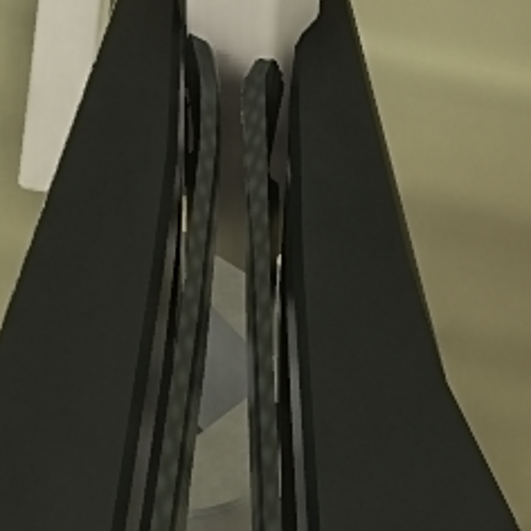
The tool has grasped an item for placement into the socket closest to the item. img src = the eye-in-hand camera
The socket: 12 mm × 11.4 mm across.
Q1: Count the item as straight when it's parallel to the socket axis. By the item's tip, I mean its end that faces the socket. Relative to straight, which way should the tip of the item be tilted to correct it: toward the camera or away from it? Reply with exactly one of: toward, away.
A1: toward
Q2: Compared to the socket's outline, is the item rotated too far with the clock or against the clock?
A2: against
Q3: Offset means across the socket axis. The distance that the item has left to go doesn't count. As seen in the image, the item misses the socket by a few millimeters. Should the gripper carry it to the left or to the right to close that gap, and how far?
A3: To the left, 4.9 mm
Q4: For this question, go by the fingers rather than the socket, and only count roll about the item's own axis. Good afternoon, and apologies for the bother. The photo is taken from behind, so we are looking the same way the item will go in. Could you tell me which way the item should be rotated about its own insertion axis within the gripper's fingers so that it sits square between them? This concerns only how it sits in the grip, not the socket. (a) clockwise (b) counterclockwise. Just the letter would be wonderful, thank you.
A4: b
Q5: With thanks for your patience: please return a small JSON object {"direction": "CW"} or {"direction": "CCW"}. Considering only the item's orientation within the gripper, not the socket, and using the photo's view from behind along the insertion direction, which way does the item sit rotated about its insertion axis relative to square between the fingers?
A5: {"direction": "CW"}
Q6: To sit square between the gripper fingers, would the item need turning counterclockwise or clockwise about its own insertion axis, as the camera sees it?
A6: Counterclockwise
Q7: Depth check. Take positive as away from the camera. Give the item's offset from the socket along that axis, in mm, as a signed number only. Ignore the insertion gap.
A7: -6.2
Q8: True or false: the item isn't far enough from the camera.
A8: True
